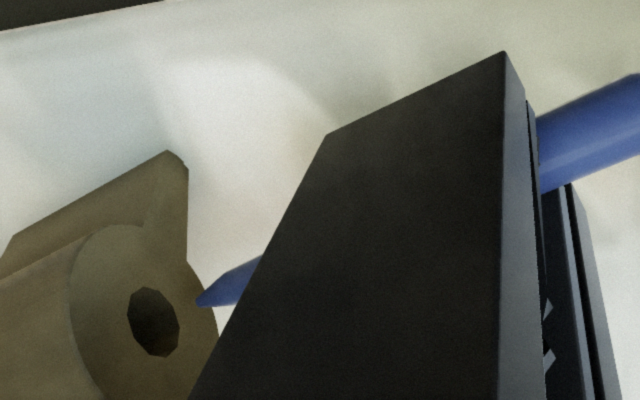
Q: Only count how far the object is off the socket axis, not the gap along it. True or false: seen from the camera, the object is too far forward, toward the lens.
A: False
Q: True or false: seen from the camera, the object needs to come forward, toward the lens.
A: True
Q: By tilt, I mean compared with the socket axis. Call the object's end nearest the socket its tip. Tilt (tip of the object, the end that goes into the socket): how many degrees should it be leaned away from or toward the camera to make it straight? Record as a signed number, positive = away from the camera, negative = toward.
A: -4°
